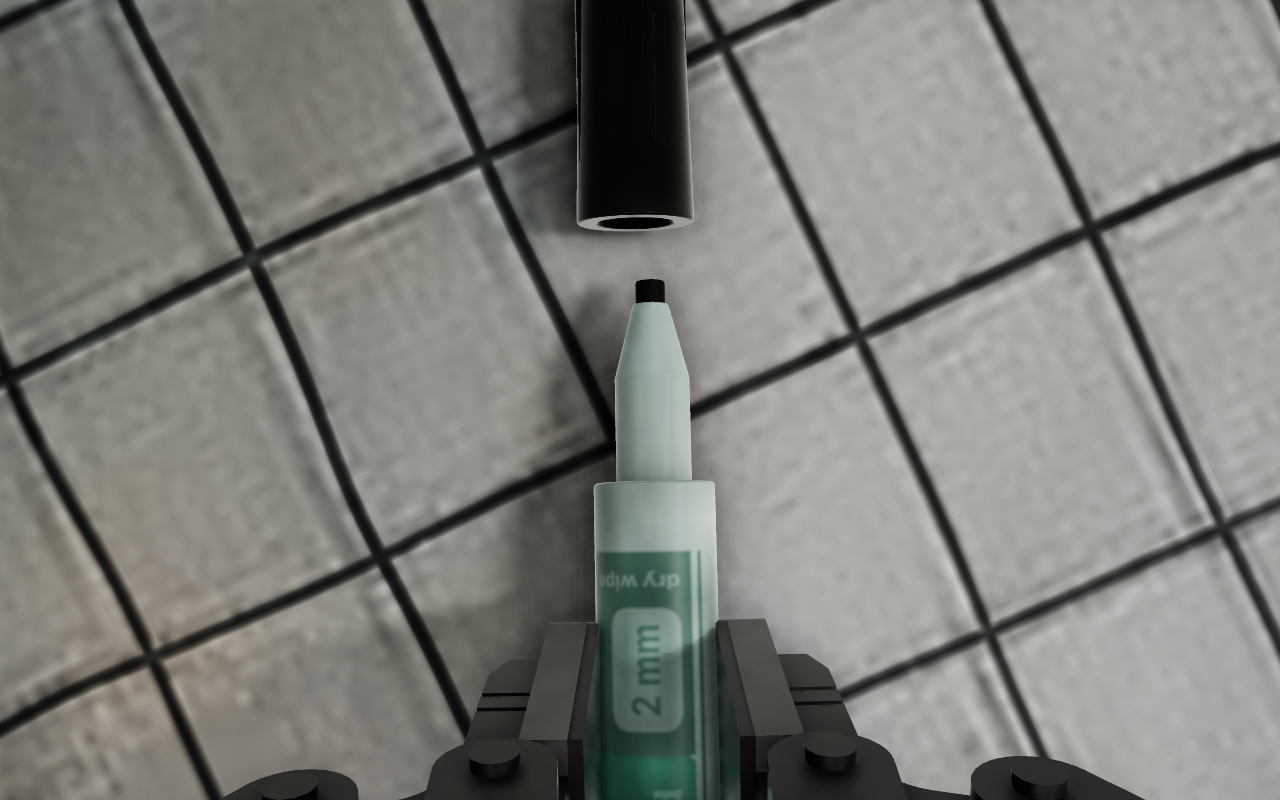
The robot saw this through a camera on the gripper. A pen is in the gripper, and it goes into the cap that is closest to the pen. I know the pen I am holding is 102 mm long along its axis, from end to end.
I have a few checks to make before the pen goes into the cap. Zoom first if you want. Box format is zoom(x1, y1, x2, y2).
zoom(500, 110, 810, 420)
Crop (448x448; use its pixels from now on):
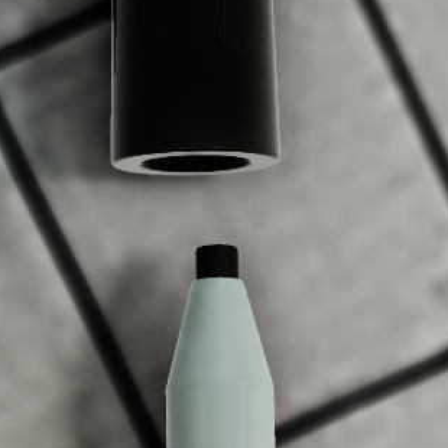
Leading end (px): [216, 248]
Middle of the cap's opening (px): [195, 163]
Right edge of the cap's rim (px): [250, 162]
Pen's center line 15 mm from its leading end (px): [220, 407]
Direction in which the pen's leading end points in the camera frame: [-0.02, -0.99, 0.11]
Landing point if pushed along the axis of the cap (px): [215, 163]
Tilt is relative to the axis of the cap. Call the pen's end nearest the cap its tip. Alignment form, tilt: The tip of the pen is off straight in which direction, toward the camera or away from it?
The tip is off straight by 6.5° away from the camera.
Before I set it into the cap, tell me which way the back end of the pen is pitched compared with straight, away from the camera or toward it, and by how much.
Toward the camera by 6.5°
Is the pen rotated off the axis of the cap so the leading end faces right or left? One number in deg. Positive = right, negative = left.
0.1
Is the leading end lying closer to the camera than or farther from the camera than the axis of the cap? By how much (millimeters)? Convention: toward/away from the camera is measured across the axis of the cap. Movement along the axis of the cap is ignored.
Farther, 0.1 mm
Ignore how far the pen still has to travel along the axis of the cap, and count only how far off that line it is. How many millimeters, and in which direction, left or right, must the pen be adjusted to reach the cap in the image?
1.8 mm, left
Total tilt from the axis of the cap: 6.5 degrees
